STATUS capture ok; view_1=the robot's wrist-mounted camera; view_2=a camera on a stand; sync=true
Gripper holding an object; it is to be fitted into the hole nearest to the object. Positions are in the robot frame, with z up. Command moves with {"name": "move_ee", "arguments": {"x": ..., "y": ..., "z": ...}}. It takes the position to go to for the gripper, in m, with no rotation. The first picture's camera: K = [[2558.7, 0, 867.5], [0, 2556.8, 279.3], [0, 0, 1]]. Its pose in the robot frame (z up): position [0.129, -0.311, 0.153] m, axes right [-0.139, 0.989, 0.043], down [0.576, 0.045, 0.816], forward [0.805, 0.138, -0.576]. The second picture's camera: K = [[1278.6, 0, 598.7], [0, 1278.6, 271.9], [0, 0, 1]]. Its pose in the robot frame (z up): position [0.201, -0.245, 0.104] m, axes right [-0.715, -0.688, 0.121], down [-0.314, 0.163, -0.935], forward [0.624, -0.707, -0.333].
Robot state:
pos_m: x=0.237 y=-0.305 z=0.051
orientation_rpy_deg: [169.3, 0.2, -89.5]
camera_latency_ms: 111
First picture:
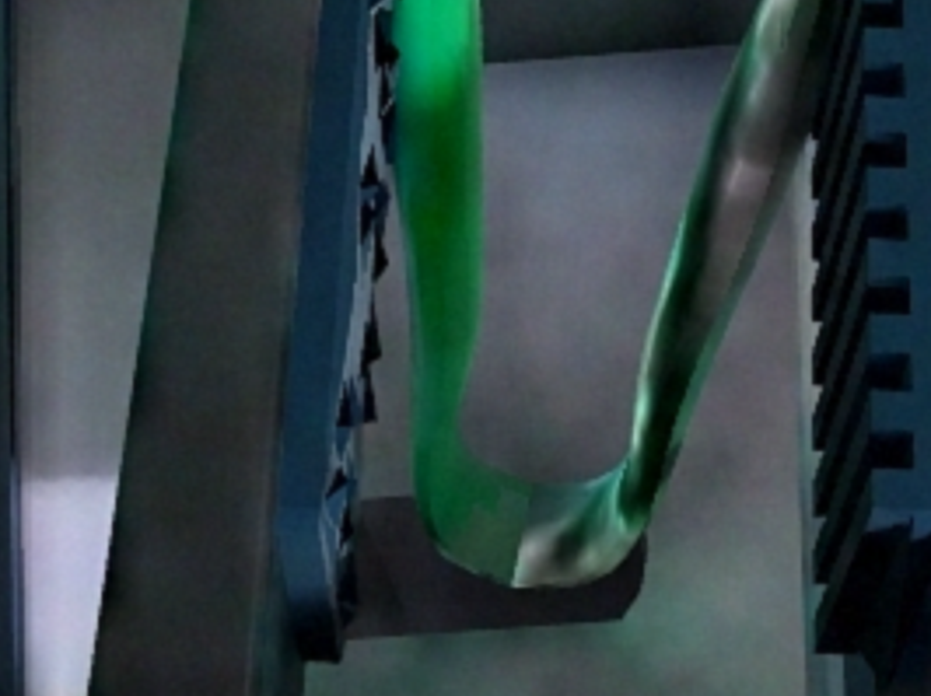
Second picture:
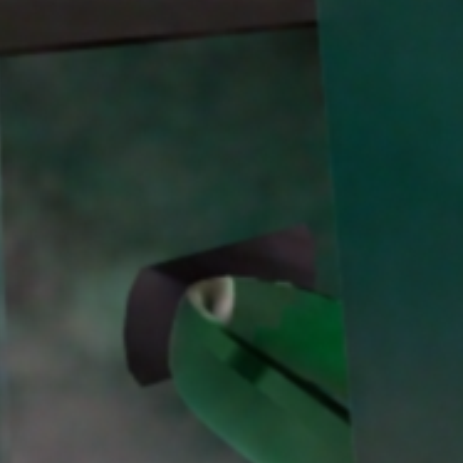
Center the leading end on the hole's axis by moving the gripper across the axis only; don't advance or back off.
{"name": "move_ee", "arguments": {"x": 0.238, "y": -0.308, "z": 0.051}}
